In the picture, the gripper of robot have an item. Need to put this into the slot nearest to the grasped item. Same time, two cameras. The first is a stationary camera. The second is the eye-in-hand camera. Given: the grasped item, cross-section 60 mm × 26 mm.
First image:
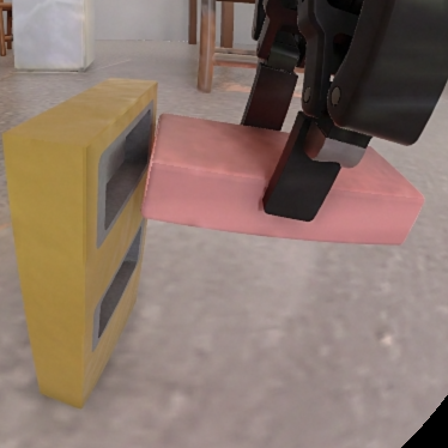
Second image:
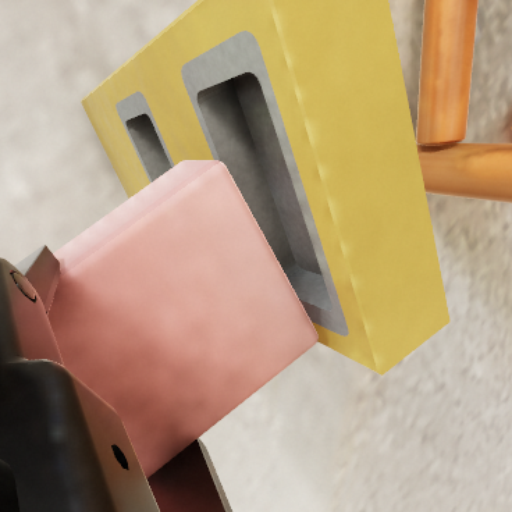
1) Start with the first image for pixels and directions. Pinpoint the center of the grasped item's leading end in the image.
(151, 157)

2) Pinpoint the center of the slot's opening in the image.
(132, 161)

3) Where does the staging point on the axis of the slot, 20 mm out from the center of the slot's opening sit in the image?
(179, 168)

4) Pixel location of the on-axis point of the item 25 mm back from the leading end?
(205, 166)

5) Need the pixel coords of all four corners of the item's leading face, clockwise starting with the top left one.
(159, 111), (152, 155), (138, 218), (149, 161)

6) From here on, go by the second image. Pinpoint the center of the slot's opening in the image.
(263, 202)

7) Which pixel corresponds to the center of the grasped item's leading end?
(255, 248)

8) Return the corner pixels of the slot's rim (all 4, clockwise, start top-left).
(193, 93), (255, 68), (335, 314), (269, 286)

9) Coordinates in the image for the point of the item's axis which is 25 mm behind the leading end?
(185, 302)

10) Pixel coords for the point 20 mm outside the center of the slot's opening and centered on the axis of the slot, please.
(203, 239)

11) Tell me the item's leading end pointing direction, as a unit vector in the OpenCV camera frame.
[0.80, -0.60, 0.10]

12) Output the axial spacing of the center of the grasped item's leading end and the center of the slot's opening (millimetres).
6.0

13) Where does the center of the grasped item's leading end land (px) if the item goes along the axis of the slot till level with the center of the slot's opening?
(272, 238)

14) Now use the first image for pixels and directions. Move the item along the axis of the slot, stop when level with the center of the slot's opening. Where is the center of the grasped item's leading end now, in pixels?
(138, 155)

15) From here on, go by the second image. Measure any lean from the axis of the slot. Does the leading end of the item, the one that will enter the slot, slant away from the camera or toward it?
toward

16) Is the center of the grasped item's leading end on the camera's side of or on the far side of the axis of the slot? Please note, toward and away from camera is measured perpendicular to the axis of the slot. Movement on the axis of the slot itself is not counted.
Far side

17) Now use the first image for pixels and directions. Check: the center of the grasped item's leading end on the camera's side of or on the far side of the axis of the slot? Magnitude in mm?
11.2 mm to the far side

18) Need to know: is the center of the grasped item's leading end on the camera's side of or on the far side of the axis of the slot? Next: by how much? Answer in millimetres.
11.2 mm to the far side
